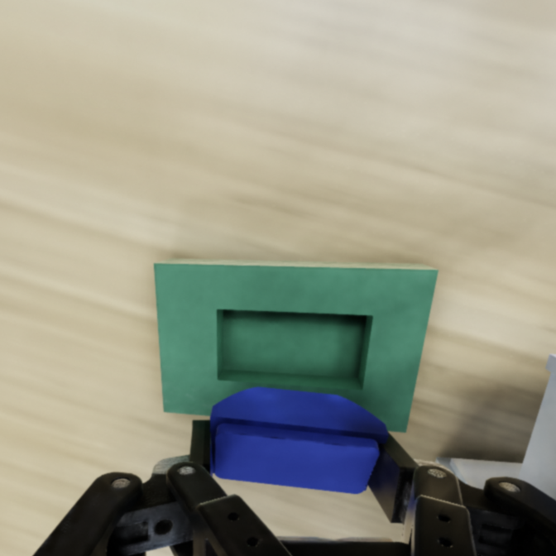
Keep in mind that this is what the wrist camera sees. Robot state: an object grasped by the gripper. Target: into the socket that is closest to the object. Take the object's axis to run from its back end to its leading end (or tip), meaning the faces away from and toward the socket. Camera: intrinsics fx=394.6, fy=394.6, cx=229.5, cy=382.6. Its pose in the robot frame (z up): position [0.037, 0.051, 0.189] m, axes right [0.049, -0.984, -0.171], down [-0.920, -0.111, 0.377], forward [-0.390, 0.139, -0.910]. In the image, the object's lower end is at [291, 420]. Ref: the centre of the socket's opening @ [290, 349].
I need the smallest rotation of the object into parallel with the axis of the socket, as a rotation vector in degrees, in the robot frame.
[-4, 16, 0]
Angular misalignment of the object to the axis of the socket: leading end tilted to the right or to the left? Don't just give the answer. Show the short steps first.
Leading end at [291, 420]
20 mm back along its center line: [292, 456]
If it were straight, that would be at [289, 444]
The difference has a component of 3.5 px to the right
At about 2.67 px/mm, that's 3.5 / 2.67 = 1.3 mm
Its back end leans asin(1.3 / 20) = 4° that way, so its leading end points to the left
Final answer: Left
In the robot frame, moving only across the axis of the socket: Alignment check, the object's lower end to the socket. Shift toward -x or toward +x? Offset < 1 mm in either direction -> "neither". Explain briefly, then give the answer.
Move to the right ≈ -2.9 mm, along [0.03, -1.00, 0.00]
Move further from the camera ≈ -26.1 mm, along [-1.00, -0.03, 0.00]
x: -2.9 × 0.03 + -26.1 × -1.0 = 26.0 mm
Final answer: +x
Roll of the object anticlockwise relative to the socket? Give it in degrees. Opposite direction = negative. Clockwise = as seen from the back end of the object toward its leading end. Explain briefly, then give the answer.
Across its leading end, its midline runs from [246, 415] to [336, 424]
Matched to the socket, that would run from [246, 418] to [337, 422]
So it's rolled about 5° clockwise
Final answer: -5
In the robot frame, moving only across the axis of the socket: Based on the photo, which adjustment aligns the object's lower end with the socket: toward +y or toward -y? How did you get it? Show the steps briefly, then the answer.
Move to the right ≈ -2.9 mm, along [0.03, -1.00, 0.00]
Move further from the camera ≈ -26.1 mm, along [-1.00, -0.03, 0.00]
y: -2.9 × -1.0 + -26.1 × -0.03 = 3.7 mm
Final answer: +y
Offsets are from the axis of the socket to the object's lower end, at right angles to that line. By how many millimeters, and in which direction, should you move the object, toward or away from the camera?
26.1 mm toward the camera
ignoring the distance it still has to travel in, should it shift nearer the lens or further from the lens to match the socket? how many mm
nearer the lens, 26.1 mm
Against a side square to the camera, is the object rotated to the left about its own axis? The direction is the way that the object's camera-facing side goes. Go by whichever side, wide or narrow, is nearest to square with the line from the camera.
No
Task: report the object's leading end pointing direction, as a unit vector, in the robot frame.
[0.27, 0.07, -0.96]
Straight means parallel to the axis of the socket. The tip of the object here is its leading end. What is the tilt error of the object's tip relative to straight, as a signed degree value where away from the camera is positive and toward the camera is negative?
-16°
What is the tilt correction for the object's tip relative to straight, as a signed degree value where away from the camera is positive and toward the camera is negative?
+16°
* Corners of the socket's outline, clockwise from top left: [216, 309], [373, 315], [362, 390], [217, 380]
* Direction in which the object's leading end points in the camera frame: [0.10, -0.62, 0.78]
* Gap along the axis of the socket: 14.9 mm
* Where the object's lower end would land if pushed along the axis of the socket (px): [292, 405]
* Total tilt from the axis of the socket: 16 deg
